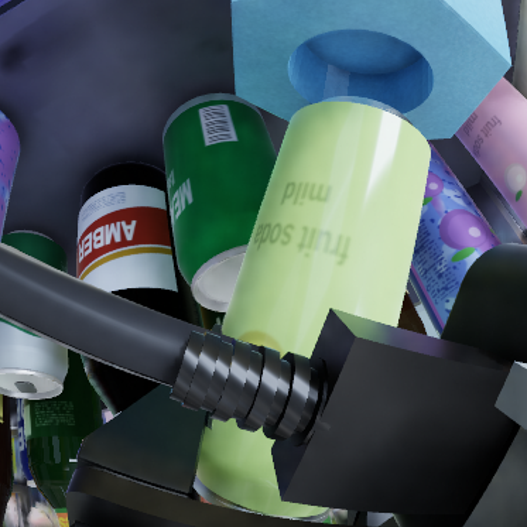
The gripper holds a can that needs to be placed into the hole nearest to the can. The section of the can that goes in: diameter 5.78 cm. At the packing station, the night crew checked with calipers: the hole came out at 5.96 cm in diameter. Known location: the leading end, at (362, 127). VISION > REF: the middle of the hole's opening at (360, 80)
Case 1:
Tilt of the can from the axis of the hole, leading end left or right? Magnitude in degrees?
Right, 7°

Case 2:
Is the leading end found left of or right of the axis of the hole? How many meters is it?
Right, 0.0032 m

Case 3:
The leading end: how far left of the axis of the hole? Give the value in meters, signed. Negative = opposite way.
-0.0032

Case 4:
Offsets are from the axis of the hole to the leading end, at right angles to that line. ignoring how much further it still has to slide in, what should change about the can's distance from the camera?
make it closer

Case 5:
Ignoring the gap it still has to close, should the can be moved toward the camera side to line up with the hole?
Yes

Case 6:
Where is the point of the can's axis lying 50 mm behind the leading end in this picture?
(333, 243)

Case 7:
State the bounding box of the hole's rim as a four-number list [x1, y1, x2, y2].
[287, 29, 433, 118]

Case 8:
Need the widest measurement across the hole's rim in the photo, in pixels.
147 px

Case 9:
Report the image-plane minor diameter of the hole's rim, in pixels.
89 px

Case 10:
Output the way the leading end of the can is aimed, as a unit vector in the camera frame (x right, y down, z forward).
[0.26, -0.88, 0.40]

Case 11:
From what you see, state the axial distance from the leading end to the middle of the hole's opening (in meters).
0.0160 m

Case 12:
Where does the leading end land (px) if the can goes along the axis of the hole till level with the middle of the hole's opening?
(366, 95)

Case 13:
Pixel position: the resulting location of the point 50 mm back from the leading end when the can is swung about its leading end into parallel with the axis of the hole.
(348, 247)
